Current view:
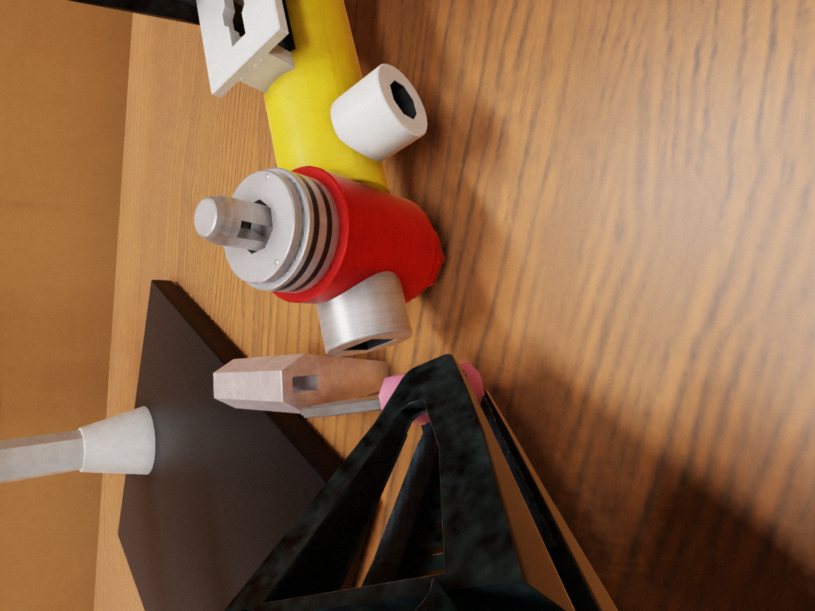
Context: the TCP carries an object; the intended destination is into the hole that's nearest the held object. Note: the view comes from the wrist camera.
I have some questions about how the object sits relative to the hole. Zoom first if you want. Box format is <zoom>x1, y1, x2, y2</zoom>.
<zoom>260, 350, 390, 480</zoom>
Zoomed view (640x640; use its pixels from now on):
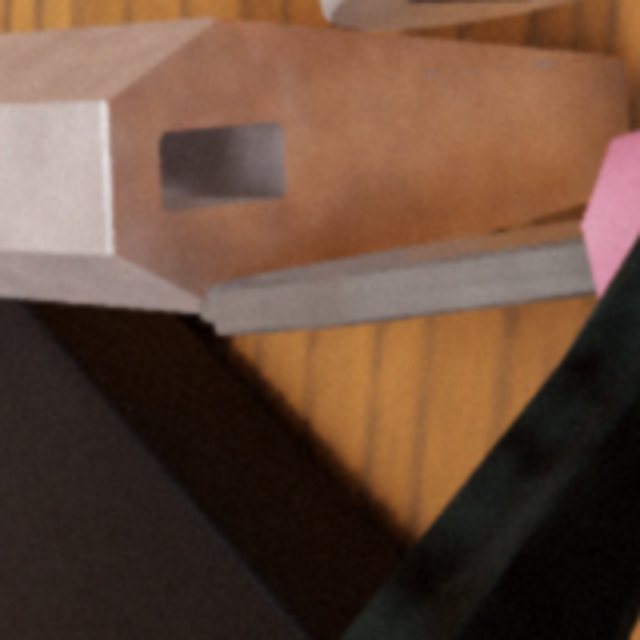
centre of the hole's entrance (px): x=223, y=165
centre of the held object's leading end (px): x=204, y=310
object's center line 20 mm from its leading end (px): x=424, y=279
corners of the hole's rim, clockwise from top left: x=158, y=132, x=282, y=120, x=286, y=198, x=162, y=212
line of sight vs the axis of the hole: 31°
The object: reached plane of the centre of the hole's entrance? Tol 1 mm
yes
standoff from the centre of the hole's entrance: 0 mm
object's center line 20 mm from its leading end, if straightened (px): x=394, y=326
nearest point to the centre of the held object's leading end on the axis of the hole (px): x=225, y=165
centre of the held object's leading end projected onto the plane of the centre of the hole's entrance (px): x=202, y=310
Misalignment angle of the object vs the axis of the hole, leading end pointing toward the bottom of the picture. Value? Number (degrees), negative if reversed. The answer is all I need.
7
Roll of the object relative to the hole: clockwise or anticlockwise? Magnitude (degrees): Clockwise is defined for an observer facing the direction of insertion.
8° anticlockwise
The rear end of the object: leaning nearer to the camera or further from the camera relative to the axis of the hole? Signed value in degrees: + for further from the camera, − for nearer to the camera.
6
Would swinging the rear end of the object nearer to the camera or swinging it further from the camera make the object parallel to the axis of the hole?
nearer
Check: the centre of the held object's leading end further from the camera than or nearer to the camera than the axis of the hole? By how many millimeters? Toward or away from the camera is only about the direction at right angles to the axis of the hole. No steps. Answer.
1 mm nearer
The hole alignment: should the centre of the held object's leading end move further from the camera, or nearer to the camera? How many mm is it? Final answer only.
1 mm further
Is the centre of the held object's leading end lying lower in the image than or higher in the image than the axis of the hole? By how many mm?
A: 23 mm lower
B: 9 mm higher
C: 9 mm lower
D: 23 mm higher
C
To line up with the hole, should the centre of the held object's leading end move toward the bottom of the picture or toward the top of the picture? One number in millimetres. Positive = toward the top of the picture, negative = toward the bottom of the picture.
9
